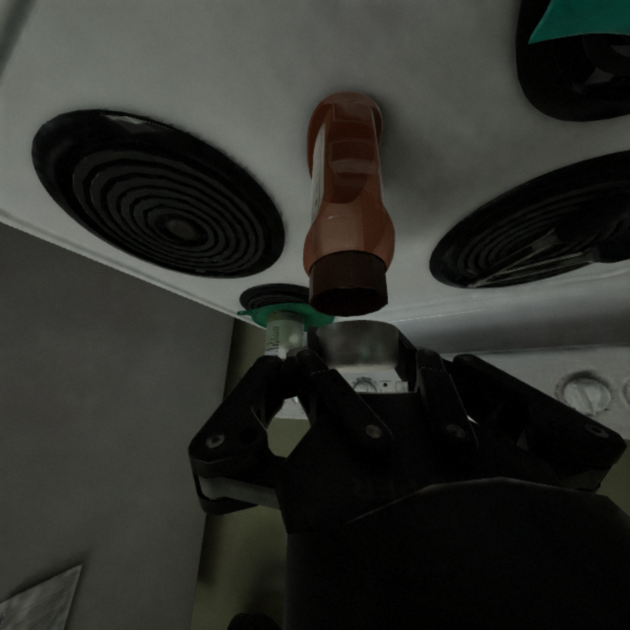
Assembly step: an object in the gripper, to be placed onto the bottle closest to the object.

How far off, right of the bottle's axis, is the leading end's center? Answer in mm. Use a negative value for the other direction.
3.9
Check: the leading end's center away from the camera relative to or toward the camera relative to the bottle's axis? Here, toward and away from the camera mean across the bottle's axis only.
Away
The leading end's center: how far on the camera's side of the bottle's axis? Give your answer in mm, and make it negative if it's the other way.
-21.7
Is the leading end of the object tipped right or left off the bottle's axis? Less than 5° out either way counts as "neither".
neither
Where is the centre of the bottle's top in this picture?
[348, 303]
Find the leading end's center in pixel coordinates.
[355, 332]
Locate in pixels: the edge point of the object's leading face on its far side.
[355, 342]
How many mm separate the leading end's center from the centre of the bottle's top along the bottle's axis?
12.1 mm
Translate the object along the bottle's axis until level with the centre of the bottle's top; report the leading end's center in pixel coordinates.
[354, 315]
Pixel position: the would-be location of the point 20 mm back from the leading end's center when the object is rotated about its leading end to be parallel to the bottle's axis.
[356, 362]
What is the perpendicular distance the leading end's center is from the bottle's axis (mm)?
22.1 mm
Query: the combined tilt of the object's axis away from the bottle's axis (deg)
1°
